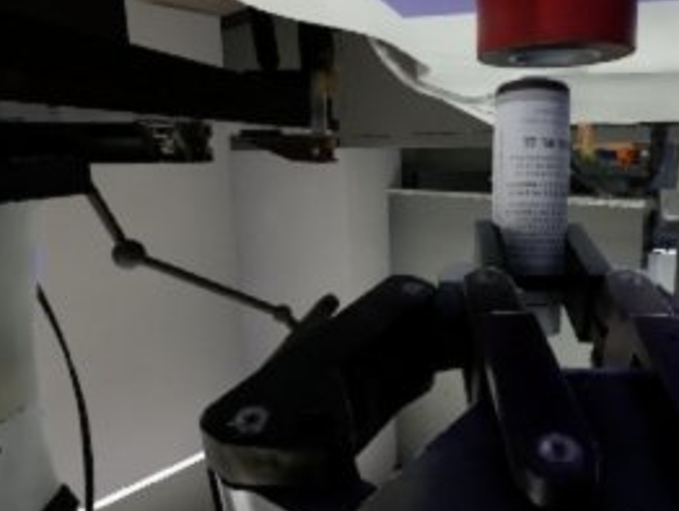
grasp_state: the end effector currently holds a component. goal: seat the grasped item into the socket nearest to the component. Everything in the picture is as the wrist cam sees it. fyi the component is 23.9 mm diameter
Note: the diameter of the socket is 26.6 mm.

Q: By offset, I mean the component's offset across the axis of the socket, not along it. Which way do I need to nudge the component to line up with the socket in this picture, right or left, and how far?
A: Right, 6.9 mm
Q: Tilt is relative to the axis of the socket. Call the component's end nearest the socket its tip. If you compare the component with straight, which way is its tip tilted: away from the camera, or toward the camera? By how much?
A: Away from the camera, 10 degrees
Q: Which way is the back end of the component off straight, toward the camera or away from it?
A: Toward the camera, by 10°.
